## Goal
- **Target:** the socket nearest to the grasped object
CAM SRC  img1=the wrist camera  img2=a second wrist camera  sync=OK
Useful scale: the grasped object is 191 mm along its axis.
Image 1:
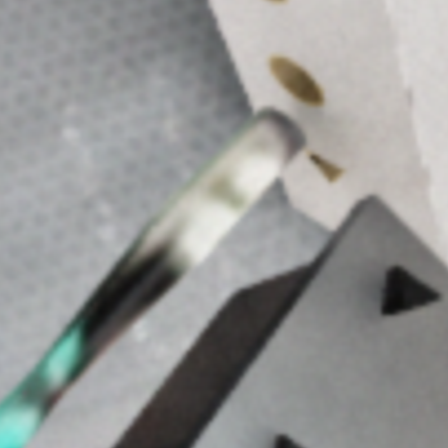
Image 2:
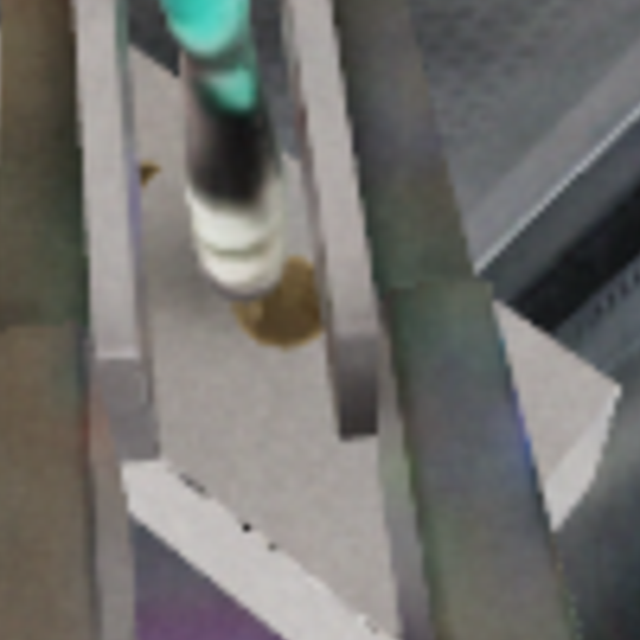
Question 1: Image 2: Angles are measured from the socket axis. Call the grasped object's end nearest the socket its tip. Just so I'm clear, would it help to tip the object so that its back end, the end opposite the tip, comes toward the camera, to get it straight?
No
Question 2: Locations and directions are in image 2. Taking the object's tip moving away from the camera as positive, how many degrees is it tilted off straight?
7.9°
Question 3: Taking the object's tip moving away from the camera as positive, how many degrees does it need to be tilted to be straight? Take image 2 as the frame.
-7.9°
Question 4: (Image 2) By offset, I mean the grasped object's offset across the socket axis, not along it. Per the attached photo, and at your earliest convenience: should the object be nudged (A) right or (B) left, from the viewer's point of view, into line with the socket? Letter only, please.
A
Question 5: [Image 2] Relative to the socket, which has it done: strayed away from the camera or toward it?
away
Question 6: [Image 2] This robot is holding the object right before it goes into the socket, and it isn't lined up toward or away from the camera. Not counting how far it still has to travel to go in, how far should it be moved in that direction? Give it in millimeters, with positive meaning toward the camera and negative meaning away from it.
+2 mm
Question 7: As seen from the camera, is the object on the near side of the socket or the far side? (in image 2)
far
